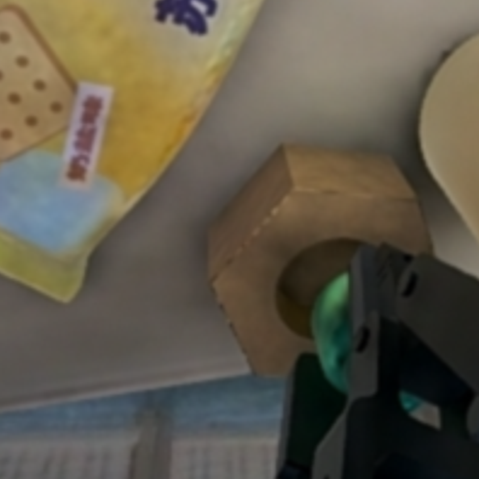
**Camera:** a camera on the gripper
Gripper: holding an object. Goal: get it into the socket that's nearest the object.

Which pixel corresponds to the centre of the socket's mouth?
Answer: (335, 291)

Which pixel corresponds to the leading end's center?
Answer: (365, 311)

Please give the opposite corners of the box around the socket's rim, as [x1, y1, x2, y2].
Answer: [274, 237, 393, 341]

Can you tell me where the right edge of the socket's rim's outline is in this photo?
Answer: (392, 270)

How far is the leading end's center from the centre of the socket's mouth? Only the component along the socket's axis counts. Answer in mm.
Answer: 11.0 mm

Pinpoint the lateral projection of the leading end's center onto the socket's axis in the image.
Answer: (342, 315)

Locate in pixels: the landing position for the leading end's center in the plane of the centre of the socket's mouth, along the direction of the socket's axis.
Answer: (356, 287)

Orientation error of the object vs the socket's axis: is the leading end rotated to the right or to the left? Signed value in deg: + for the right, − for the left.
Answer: 0

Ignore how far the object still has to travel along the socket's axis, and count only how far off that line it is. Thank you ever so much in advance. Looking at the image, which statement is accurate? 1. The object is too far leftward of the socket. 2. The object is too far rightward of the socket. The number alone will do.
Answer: 2

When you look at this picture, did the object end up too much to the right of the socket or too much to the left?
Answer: right

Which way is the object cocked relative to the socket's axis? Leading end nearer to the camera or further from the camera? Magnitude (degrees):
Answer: nearer, 1 degree
